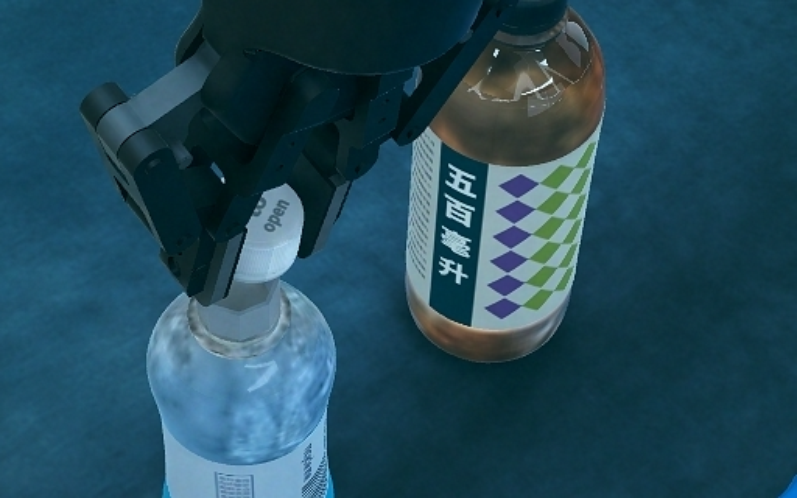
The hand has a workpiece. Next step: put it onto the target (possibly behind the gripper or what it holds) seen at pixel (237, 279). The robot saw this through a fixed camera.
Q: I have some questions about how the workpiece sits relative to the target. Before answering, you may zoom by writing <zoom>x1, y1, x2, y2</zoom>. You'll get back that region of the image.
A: <zoom>160, 160, 330, 330</zoom>
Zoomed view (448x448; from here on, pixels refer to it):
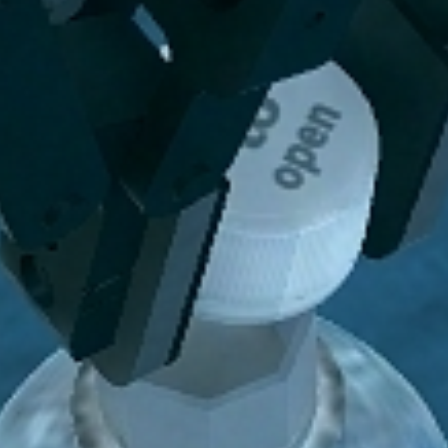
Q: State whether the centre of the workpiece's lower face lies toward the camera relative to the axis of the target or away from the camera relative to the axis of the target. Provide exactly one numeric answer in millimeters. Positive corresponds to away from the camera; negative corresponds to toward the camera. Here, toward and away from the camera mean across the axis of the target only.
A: 3.6
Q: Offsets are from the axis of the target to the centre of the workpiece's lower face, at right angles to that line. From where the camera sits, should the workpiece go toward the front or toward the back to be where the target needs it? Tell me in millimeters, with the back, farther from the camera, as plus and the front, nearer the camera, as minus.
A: -3.6 mm
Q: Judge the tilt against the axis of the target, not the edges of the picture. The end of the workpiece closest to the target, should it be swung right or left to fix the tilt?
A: It should be swung right.
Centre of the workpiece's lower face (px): [226, 214]
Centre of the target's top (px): [203, 315]
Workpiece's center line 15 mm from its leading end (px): [250, 133]
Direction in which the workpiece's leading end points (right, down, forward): [-0.23, 0.60, 0.77]
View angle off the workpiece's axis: 39°
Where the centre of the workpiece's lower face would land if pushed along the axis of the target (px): [229, 288]
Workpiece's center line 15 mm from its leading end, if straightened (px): [223, 135]
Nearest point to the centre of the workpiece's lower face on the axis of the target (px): [200, 241]
